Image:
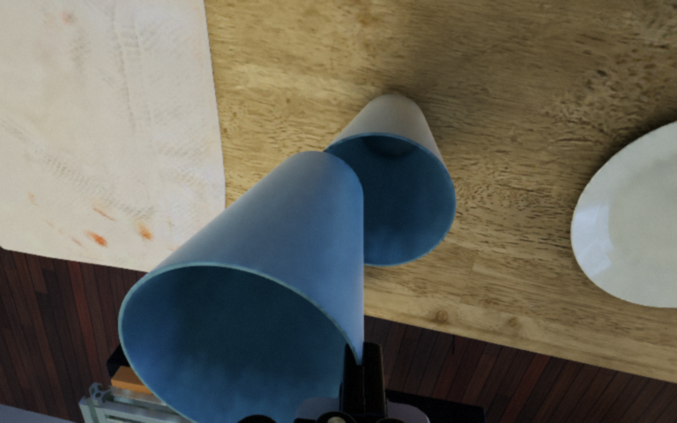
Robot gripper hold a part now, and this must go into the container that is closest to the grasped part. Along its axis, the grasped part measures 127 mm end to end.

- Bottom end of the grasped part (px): (317, 192)
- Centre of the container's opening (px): (377, 205)
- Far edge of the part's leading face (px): (308, 228)
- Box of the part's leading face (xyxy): [273, 150, 362, 230]
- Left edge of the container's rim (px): (306, 184)
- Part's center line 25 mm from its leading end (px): (307, 214)
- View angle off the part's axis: 31°
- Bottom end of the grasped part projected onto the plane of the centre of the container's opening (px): (318, 190)
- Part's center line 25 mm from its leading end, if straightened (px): (308, 214)
